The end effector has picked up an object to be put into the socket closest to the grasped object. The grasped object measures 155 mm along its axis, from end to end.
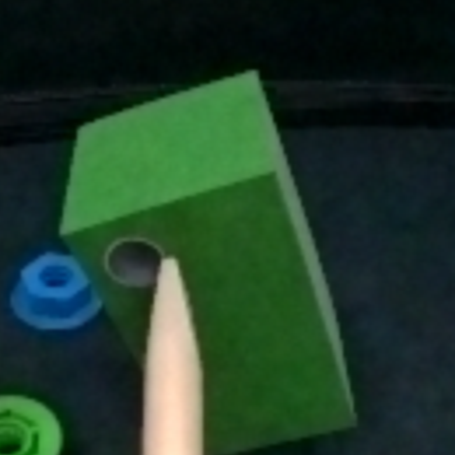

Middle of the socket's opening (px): x=135, y=262
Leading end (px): x=175, y=275
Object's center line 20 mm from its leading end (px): x=174, y=341
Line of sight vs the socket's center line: 40°
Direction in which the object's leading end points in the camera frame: [0.01, -0.83, 0.55]
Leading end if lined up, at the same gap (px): x=134, y=280
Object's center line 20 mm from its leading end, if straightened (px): x=175, y=336
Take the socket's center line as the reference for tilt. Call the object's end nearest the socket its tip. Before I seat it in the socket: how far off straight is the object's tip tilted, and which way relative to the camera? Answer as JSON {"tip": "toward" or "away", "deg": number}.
{"tip": "toward", "deg": 5}
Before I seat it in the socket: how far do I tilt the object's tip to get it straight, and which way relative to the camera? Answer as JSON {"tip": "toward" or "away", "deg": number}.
{"tip": "away", "deg": 5}
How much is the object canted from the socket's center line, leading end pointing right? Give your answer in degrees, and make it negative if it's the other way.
+1
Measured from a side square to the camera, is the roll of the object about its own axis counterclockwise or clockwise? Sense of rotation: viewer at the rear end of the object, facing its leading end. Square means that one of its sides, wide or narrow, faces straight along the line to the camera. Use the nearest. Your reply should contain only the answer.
Counterclockwise
